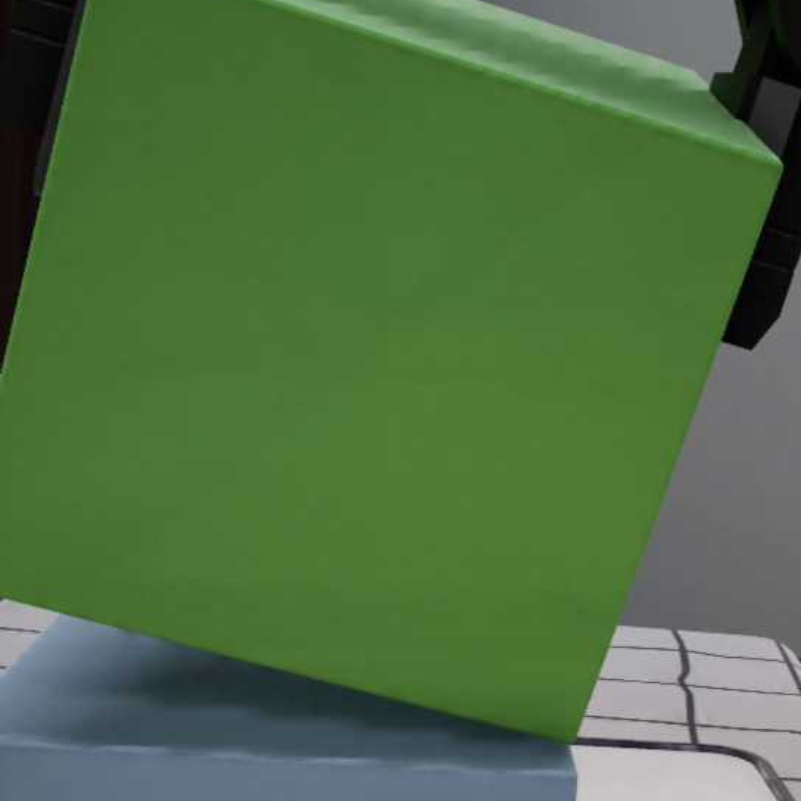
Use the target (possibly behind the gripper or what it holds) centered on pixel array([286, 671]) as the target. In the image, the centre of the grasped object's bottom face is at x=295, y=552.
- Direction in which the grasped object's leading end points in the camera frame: [-0.31, 0.90, 0.31]
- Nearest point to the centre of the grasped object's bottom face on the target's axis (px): x=293, y=556
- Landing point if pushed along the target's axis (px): x=288, y=664
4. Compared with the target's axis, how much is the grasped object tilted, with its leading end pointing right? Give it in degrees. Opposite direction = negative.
-12
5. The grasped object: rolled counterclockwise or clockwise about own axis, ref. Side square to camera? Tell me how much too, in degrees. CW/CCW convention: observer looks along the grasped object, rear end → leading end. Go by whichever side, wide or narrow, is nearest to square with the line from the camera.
Counterclockwise, 2°
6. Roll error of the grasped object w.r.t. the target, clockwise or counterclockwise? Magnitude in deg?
Counterclockwise, 3°
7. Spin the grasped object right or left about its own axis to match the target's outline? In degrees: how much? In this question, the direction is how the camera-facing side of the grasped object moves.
Left, 3°
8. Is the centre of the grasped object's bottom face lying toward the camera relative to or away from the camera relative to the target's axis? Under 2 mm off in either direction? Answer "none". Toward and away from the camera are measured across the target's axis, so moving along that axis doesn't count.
Away
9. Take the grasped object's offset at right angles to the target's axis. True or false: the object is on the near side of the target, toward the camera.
False
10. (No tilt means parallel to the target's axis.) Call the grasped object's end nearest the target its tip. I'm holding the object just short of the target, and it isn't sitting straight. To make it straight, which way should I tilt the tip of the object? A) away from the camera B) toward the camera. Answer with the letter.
B
